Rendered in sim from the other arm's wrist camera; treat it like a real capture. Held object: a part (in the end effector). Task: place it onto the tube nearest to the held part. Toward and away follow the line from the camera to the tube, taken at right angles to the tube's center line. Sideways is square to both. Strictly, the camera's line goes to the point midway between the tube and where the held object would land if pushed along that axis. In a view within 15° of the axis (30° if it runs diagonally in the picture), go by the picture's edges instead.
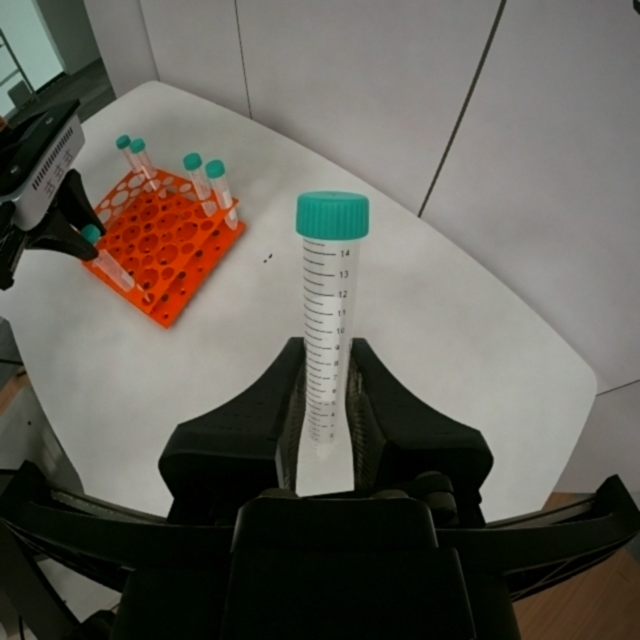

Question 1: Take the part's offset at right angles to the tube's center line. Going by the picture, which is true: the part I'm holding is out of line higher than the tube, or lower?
higher
